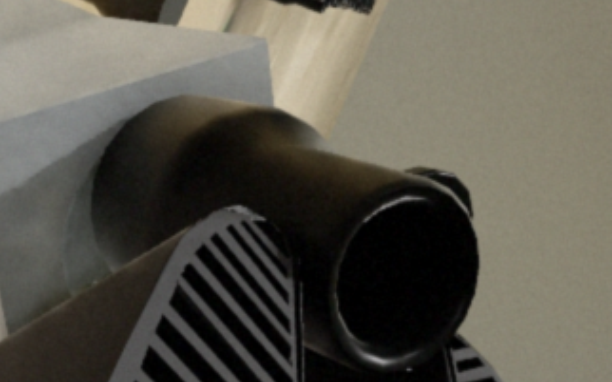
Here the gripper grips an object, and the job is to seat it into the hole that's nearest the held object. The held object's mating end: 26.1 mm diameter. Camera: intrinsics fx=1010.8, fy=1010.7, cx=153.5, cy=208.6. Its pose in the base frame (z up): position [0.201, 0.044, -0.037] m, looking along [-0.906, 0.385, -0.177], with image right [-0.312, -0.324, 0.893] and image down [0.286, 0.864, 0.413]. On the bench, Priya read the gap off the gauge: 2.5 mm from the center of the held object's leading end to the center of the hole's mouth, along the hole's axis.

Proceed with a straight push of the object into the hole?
Not yet. Tilt the object's back end 7 degrees to the far side, pivoting on its leading end. Move the object 0.6 cm toward the bottom of the picture. Then slide it straight in.
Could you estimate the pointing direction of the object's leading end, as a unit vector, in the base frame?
[-0.70, 0.32, -0.63]
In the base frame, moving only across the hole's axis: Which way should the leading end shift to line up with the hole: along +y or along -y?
+y
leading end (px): (187, 199)
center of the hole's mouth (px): (157, 235)
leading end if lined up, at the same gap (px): (168, 240)
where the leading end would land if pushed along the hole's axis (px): (176, 195)
